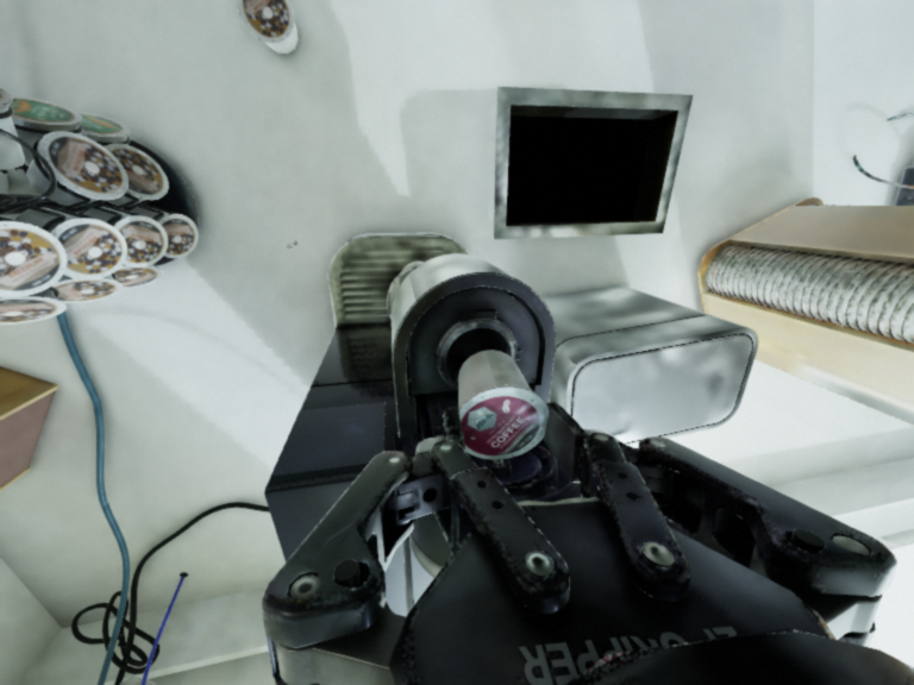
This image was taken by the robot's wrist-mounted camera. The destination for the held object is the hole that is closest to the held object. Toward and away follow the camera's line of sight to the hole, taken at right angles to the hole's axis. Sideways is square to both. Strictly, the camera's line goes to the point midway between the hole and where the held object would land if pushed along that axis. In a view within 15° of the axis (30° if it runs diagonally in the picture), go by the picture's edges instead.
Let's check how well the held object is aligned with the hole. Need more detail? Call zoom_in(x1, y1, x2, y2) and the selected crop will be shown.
zoom_in(420, 300, 560, 440)
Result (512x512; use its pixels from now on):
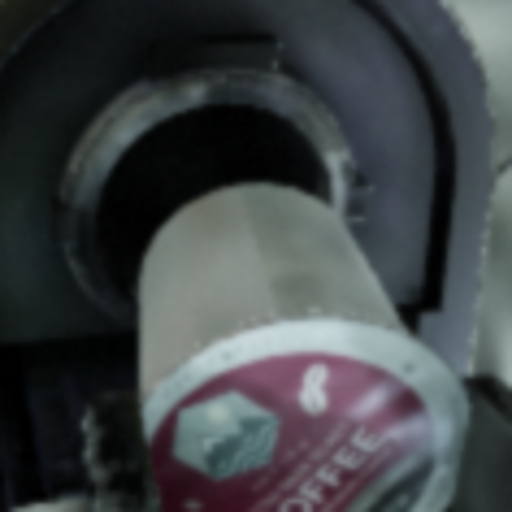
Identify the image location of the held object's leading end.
(247, 274)
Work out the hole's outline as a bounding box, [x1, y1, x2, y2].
[97, 103, 331, 322]
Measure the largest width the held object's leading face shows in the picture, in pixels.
218
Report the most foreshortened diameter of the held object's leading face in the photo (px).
174
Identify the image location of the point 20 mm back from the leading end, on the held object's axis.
(268, 348)
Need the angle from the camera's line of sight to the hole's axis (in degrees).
30
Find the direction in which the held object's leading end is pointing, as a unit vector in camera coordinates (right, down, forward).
[-0.08, -0.50, 0.86]
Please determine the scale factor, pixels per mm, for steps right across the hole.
5.3
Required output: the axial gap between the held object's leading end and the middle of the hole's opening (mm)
23
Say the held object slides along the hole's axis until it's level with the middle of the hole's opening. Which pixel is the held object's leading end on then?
(214, 217)
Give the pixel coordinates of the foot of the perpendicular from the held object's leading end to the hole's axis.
(248, 274)
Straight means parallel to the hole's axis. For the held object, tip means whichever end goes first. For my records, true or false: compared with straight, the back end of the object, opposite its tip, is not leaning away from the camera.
False
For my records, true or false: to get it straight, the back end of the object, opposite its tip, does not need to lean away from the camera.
True
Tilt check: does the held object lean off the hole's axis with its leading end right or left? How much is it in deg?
9° right
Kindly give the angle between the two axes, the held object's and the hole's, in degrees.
10
